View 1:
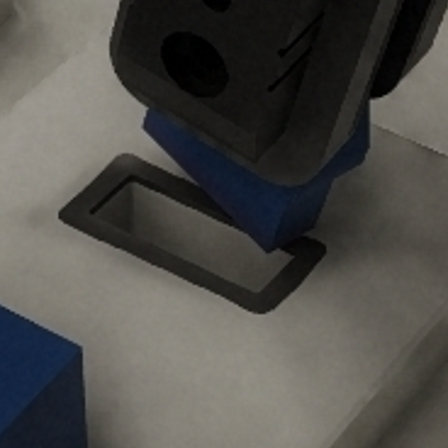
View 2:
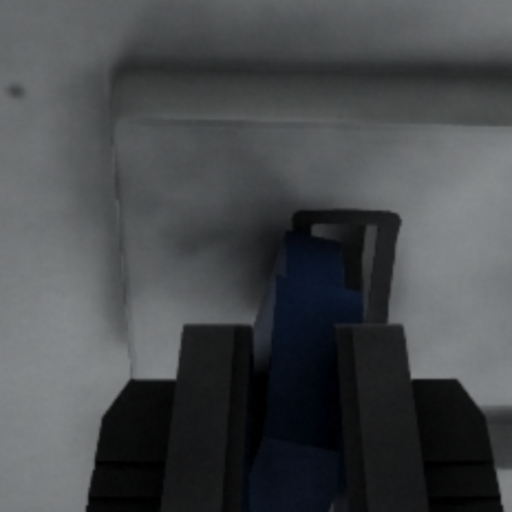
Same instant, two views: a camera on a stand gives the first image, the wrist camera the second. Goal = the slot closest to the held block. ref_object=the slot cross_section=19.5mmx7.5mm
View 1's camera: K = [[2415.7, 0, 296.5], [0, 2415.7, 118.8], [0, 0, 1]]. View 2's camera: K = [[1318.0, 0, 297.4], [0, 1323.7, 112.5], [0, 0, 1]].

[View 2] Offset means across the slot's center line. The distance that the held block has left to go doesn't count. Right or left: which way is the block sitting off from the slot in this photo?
left
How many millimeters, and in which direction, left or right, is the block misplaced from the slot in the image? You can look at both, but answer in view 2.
5.6 mm, left
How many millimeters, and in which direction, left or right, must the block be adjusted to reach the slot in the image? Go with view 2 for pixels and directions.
5.6 mm, right
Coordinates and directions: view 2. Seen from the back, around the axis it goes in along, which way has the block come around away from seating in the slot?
Clockwise
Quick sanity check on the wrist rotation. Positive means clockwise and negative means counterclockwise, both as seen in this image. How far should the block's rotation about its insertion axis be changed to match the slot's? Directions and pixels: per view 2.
-13.4°
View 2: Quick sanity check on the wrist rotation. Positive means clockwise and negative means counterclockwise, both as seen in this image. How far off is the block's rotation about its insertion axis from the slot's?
13.4°
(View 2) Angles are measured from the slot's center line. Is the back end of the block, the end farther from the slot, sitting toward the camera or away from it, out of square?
Toward the camera
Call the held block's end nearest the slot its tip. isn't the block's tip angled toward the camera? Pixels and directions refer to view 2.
no
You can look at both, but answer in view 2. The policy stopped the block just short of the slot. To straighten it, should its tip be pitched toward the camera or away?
Its tip should be pitched toward the camera.
